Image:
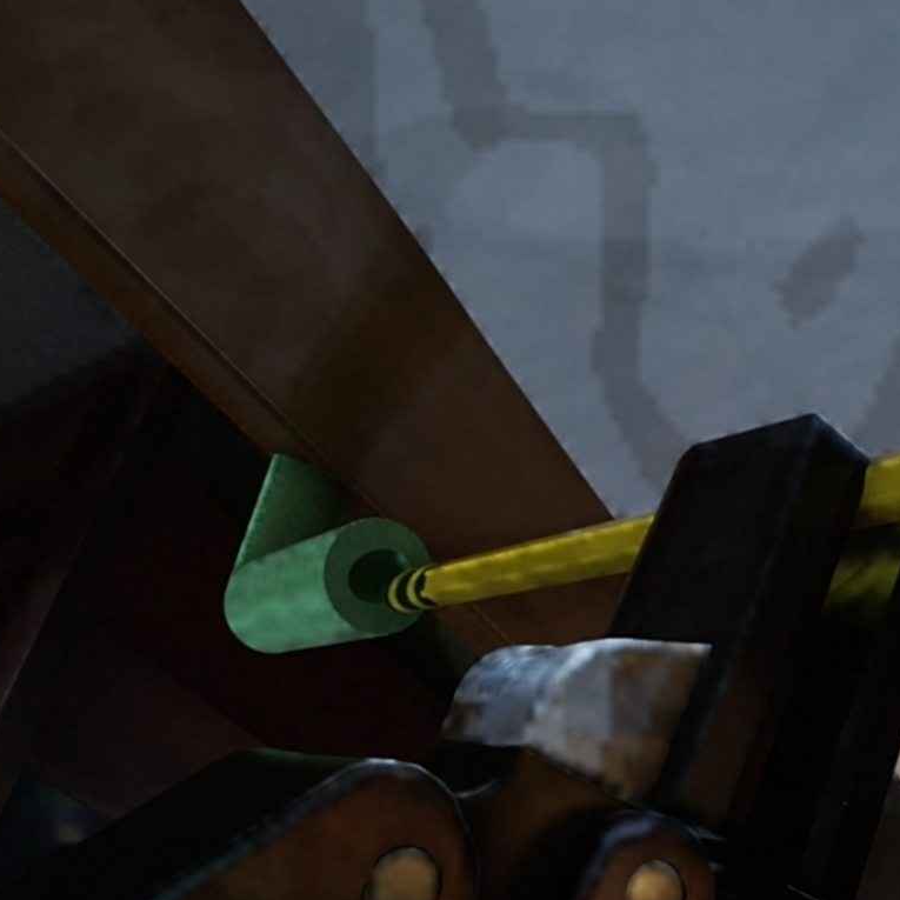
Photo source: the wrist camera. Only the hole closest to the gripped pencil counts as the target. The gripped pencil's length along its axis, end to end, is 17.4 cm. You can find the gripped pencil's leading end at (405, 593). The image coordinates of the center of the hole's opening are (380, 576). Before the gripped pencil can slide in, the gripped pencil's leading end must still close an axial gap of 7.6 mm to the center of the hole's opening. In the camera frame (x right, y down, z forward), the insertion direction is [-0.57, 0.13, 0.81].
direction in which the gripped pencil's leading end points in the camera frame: [-0.59, 0.13, 0.79]
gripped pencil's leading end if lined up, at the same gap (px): (399, 571)
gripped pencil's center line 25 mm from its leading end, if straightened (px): (478, 577)
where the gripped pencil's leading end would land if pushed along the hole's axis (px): (386, 598)

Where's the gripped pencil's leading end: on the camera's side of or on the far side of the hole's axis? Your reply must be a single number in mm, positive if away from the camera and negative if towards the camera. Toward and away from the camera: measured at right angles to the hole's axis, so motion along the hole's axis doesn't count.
0

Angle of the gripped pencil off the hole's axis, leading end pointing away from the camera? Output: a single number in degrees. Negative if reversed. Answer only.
-1
